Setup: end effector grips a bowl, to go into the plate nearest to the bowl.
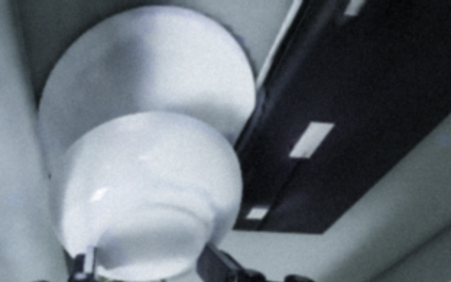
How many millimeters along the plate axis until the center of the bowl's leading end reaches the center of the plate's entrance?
51.6 mm
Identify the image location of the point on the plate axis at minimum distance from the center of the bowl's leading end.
x=152, y=183
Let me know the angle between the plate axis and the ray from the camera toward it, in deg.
29
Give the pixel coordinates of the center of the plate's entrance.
x=142, y=144
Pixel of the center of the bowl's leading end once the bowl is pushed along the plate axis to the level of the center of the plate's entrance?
x=133, y=168
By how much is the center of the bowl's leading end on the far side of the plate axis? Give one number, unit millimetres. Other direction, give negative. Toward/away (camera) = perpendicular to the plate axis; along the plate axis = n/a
19.2
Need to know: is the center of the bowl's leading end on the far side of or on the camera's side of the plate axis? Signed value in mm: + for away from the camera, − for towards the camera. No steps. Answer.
19.2
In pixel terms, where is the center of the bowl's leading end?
x=141, y=208
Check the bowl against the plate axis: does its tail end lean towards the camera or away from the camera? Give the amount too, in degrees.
0°
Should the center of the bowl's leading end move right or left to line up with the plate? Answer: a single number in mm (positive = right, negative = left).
11.1
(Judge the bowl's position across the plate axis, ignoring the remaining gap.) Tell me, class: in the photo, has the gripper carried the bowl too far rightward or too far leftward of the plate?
It has carried it too far leftward.
